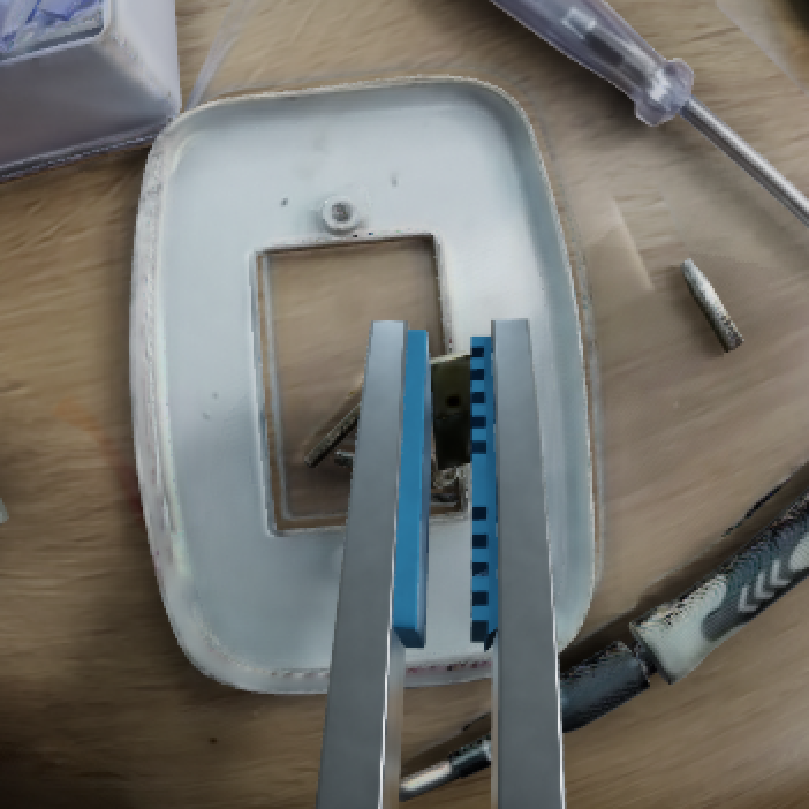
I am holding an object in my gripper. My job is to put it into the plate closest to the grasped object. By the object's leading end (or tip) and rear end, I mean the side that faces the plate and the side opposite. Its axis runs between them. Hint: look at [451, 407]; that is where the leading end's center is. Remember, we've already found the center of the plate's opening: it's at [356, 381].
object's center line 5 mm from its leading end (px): [453, 411]
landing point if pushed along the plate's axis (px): [447, 407]
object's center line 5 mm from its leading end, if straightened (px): [454, 407]
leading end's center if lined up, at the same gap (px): [354, 379]

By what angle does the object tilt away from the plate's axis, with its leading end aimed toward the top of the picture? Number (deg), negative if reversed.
9

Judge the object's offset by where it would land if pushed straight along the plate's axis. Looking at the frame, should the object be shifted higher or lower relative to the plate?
Higher

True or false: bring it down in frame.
False
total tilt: 9°
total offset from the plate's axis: 19 mm
